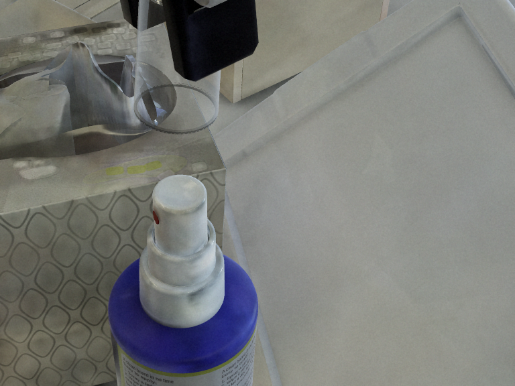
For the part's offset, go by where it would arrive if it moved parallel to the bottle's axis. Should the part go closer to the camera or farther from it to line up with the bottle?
Closer
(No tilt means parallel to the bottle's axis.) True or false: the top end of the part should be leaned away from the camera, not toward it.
False
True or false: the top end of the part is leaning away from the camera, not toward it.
True
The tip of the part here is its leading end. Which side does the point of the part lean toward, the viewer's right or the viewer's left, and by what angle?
The viewer's left, 4.1°
